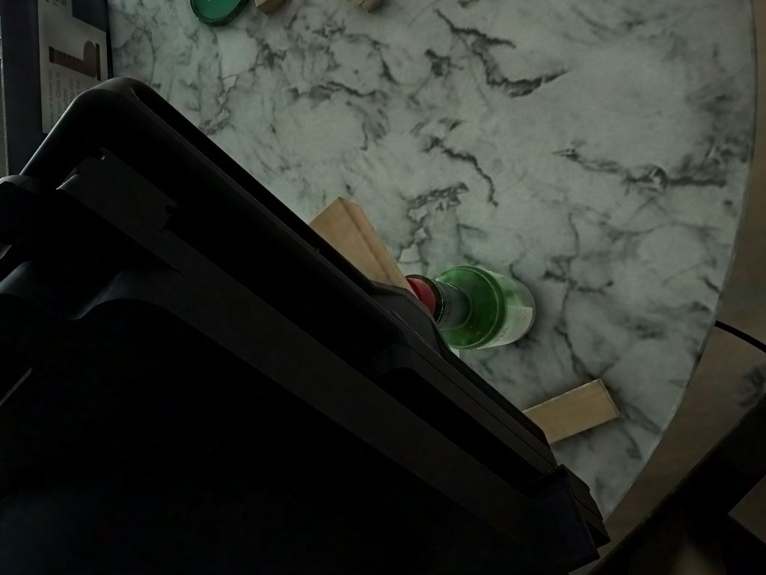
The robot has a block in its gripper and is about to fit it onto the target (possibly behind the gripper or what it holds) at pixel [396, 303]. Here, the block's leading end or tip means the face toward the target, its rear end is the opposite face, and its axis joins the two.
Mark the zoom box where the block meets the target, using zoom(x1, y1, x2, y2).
zoom(260, 110, 620, 470)
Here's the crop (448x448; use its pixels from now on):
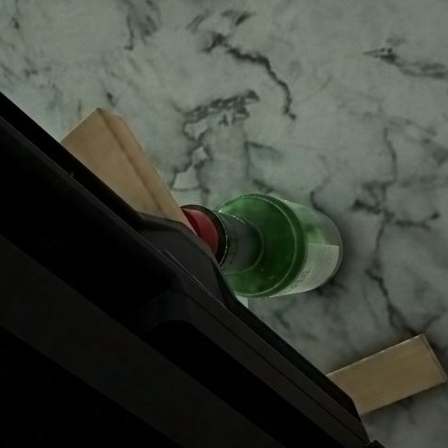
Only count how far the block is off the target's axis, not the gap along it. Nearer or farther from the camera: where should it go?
farther
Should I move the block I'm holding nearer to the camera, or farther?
I should move it farther.
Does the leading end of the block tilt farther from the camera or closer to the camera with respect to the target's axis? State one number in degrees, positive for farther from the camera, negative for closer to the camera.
0.6
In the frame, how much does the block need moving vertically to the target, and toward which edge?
1 mm, toward the top edge
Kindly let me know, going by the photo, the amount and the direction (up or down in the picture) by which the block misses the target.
Down, 1 mm
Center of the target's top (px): (169, 240)
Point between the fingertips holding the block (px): (151, 266)
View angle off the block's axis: 26.9 degrees
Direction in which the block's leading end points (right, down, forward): [0.45, 0.05, 0.89]
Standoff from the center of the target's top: 26 mm
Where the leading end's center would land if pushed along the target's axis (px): (190, 243)
